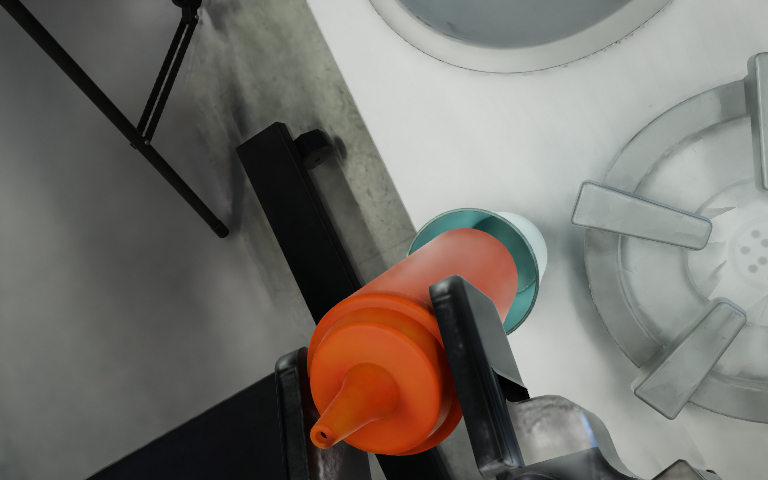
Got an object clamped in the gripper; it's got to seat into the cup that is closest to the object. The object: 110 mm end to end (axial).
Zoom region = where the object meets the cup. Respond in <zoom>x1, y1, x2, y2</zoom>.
<zoom>270, 100, 620, 450</zoom>
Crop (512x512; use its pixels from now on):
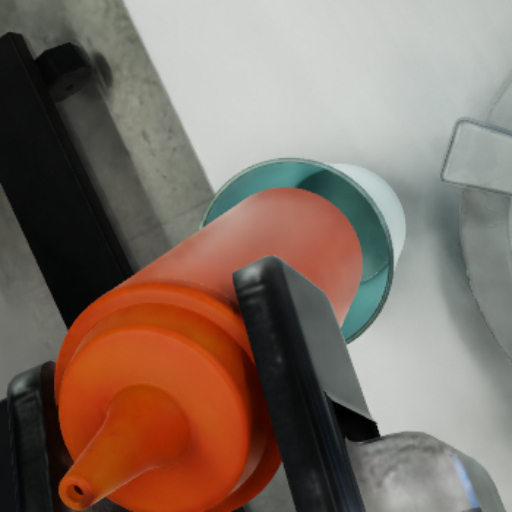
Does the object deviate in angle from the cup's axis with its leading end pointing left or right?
Left
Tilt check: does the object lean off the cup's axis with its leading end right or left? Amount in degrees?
2 deg left
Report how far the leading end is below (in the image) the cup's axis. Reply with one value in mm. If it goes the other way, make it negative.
-0.3
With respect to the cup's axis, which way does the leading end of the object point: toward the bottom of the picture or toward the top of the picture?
Up
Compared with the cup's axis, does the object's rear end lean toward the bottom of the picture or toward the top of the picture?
Down
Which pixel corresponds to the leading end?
[287, 259]
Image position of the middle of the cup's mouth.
[290, 258]
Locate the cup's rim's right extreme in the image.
[389, 264]
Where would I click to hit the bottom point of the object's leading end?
[288, 329]
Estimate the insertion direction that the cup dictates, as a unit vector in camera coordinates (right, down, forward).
[0.36, -0.09, 0.93]
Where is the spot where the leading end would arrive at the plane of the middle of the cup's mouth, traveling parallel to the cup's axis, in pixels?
[291, 257]
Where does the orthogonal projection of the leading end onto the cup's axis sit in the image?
[287, 260]
